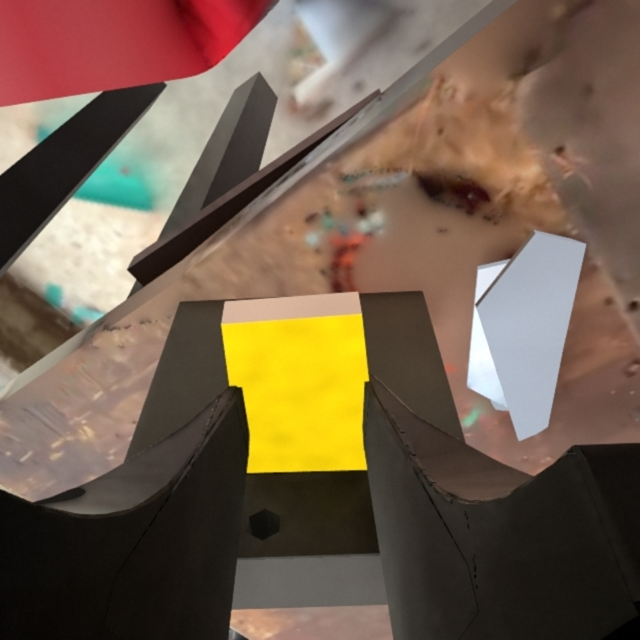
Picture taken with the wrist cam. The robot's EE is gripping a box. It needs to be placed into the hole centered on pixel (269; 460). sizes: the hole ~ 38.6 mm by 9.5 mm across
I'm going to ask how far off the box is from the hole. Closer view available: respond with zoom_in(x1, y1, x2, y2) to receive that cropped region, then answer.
zoom_in(70, 190, 460, 580)
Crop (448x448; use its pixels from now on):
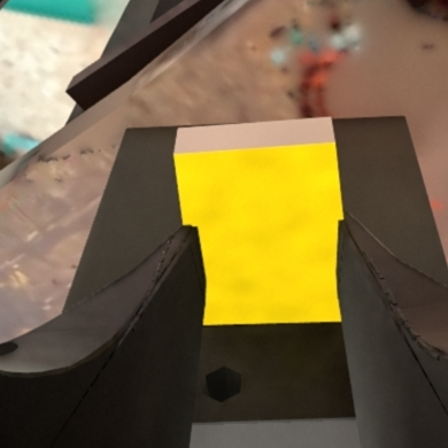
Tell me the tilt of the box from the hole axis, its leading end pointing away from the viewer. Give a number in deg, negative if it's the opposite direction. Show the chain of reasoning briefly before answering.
Leading end at (275, 308)
50 mm back along its center line: (275, 142)
If it were straight, that would be at (260, 139)
The difference has a component of 4.4 px toward the viewer
At about 2.82 px/mm, that's 4.4 / 2.82 = 1.6 mm
Its back end leans asin(1.6 / 50) = 2° that way, so its leading end points away from the viewer
Answer: 2
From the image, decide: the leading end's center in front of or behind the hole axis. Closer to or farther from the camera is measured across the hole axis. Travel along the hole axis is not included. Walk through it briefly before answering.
Leading end at (275, 308), hole at (228, 311)
Gap along the axis ≈ 2.3 mm
Pushed straight in, it lands at (275, 314)
Its miss has a component of 10.1 px toward the viewer
Scale that way ≈ 3.11 px/mm
Offset = 10.1 / 3.11 = 3.2 mm
Answer: in front
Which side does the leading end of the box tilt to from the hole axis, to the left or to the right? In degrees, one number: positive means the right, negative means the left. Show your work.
Leading end at (275, 308)
50 mm back along its center line: (275, 142)
If it were straight, that would be at (260, 139)
The difference has a component of 14.0 px to the right
At about 4.99 px/mm, that's 14.0 / 4.99 = 2.8 mm
Its back end leans asin(2.8 / 50) = 3° that way, so its leading end points to the left
Answer: -3
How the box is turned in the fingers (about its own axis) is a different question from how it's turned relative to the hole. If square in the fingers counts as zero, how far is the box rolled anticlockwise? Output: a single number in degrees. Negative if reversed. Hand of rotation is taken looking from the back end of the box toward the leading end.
1
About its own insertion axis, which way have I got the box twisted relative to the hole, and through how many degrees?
Counterclockwise, through 2 degrees.
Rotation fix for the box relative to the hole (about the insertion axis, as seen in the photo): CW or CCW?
CW
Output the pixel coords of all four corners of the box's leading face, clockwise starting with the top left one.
(198, 296), (349, 292), (354, 320), (196, 325)
